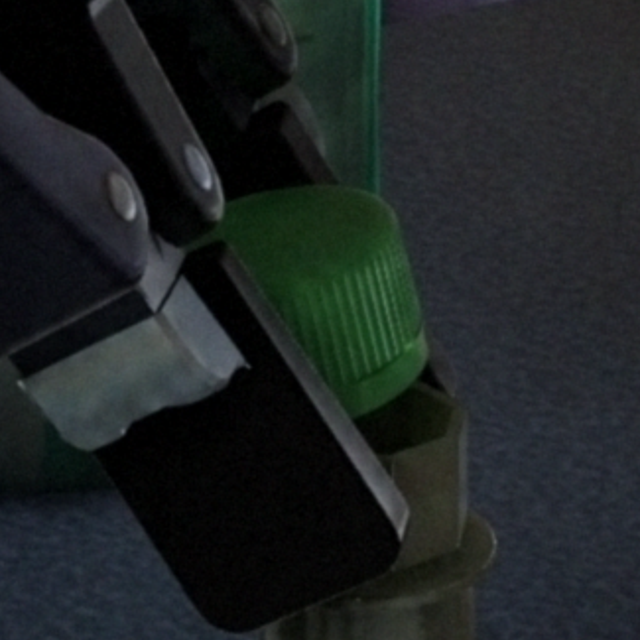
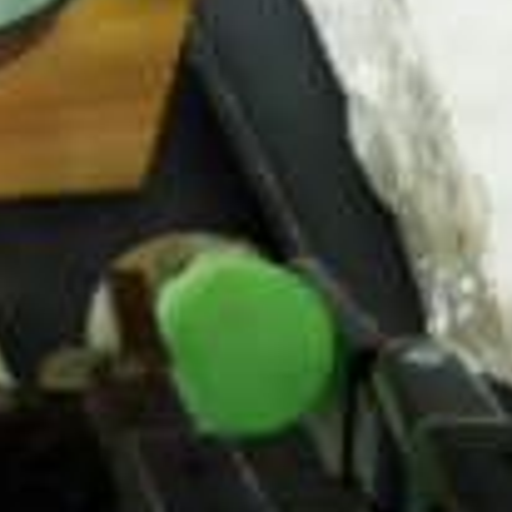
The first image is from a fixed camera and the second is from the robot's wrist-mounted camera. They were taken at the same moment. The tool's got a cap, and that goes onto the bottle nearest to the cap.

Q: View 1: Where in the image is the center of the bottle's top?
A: [365, 417]

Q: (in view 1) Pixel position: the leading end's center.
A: [300, 378]

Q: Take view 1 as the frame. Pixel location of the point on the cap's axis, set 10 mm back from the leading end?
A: [277, 289]

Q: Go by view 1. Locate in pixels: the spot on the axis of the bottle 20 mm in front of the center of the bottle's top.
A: [364, 231]

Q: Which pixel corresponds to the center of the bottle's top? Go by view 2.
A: [227, 299]

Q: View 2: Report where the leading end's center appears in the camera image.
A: [228, 337]

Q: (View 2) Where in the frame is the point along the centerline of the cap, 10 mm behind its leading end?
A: [241, 345]

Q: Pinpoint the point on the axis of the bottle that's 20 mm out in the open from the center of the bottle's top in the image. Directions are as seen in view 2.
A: [245, 283]

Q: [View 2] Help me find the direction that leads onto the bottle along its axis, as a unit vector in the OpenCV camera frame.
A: [0.04, 0.17, 0.99]

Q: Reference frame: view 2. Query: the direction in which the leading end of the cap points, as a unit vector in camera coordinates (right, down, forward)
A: [-0.02, -0.04, 1.00]

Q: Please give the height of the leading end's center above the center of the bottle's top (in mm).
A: 3.4

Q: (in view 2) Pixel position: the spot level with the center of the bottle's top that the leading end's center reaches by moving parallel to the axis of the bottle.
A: [225, 338]

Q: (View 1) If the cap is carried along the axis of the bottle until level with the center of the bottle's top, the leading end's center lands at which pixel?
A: [300, 410]

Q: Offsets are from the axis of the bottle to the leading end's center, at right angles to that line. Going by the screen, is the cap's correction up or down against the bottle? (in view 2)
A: The correction is up on the screen.

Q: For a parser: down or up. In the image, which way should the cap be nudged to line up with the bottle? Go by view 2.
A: up

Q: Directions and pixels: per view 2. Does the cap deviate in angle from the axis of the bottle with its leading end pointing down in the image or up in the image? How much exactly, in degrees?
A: 12° up

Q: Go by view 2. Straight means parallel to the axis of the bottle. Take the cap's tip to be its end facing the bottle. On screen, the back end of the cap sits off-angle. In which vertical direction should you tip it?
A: Up

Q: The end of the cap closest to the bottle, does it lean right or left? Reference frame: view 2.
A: It leans left.

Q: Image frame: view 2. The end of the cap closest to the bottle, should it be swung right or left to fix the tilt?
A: It should be swung right.

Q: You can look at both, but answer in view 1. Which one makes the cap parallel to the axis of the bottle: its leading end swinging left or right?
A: Left

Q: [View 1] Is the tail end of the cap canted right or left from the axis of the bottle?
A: Left

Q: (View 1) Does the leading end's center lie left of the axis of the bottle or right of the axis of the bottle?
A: Left

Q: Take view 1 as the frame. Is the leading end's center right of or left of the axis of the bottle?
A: Left
